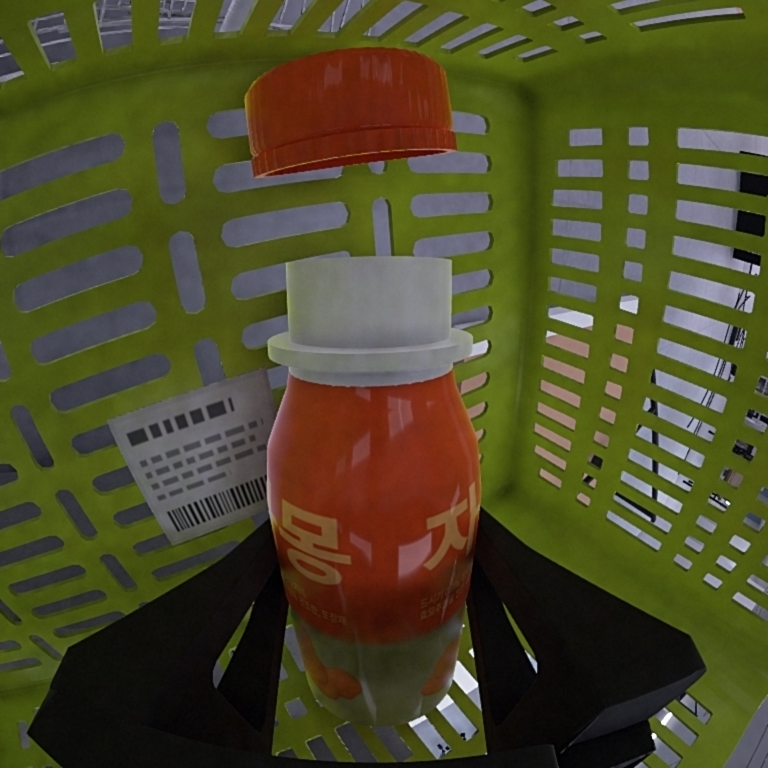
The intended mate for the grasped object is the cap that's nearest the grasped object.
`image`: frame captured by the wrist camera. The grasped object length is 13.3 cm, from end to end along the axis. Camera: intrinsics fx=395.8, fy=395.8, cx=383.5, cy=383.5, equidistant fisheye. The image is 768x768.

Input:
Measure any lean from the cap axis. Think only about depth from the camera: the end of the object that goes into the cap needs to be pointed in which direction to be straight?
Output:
Toward the camera
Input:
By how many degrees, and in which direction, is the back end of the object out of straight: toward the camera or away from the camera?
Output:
14°, toward the camera
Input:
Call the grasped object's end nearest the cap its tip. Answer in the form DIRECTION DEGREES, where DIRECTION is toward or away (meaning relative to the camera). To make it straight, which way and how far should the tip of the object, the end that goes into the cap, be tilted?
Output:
toward 14
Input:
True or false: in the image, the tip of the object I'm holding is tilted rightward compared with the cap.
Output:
True
